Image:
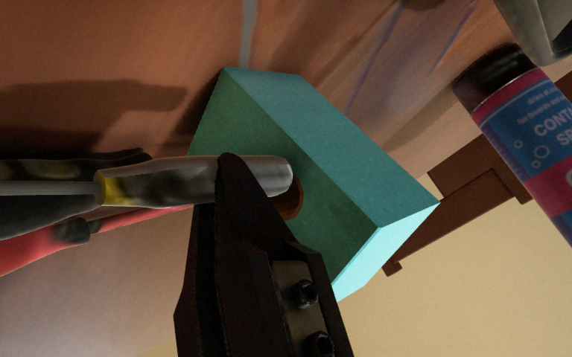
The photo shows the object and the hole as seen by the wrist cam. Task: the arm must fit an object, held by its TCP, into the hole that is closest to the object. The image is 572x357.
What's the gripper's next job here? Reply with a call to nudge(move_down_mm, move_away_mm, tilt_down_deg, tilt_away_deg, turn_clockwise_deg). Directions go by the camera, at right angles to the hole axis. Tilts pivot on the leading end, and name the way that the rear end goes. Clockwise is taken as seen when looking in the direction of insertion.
nudge(5.8, 6.3, 5, -3, 0)
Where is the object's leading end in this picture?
(282, 175)
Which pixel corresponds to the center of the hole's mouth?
(282, 193)
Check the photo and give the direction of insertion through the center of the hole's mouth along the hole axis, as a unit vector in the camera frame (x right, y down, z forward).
[0.66, -0.12, 0.74]
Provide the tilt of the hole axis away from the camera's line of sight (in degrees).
43°
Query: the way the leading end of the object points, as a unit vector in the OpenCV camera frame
[0.71, -0.04, 0.71]
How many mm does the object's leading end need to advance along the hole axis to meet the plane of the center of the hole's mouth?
5.0 mm
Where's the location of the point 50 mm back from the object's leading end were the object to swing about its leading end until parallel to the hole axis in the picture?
(133, 200)
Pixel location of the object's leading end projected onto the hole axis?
(272, 196)
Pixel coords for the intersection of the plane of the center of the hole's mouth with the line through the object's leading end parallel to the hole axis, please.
(293, 173)
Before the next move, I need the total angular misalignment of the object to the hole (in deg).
6°
